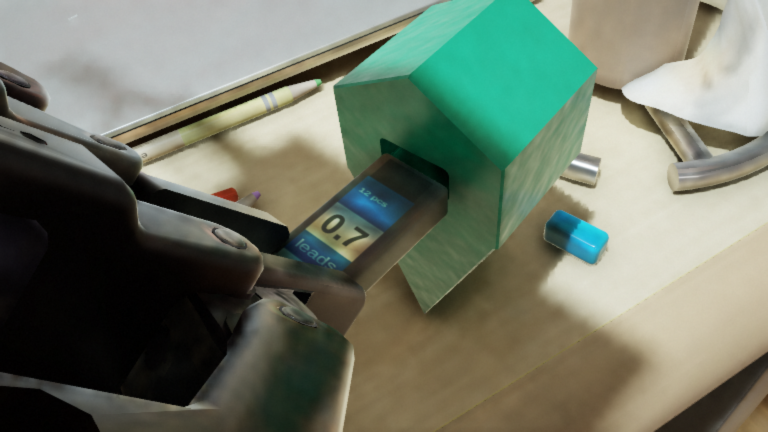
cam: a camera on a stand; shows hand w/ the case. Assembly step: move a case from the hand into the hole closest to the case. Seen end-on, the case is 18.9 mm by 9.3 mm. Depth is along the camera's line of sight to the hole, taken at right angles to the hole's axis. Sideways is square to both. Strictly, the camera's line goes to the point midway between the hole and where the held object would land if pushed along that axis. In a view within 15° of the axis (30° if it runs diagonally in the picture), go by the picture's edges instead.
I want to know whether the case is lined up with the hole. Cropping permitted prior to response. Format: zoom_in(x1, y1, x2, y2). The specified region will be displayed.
zoom_in(290, 70, 560, 340)
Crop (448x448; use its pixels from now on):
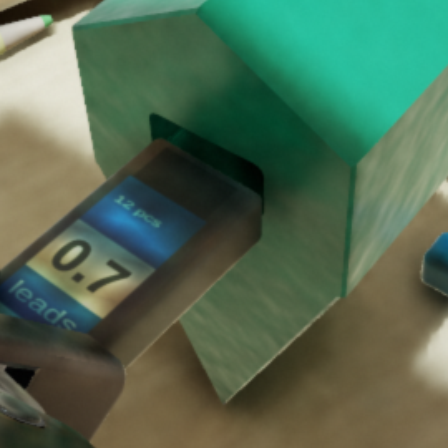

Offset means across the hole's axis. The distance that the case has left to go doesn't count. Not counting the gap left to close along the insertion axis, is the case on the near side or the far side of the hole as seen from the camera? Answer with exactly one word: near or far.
near

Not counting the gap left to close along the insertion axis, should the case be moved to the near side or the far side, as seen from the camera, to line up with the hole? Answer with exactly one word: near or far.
far

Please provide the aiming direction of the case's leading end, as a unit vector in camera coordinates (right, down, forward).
[0.67, -0.60, 0.44]

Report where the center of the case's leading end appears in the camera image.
(212, 184)

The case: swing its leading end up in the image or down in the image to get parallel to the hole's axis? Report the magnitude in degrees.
Up, 3°

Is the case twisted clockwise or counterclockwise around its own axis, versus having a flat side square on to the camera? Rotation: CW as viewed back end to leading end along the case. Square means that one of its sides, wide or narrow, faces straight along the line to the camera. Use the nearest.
Counterclockwise

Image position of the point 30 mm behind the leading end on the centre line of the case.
(57, 324)

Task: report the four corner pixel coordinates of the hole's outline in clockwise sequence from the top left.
(148, 109), (263, 168), (264, 219), (154, 160)

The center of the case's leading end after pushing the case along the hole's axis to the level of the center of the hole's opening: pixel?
(223, 173)

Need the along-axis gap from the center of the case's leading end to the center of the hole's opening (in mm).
2.5 mm

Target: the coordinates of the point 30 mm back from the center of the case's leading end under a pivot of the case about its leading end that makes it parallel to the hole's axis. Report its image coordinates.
(65, 331)

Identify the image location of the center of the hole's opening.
(205, 164)

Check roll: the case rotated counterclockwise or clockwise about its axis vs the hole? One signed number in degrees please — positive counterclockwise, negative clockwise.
0
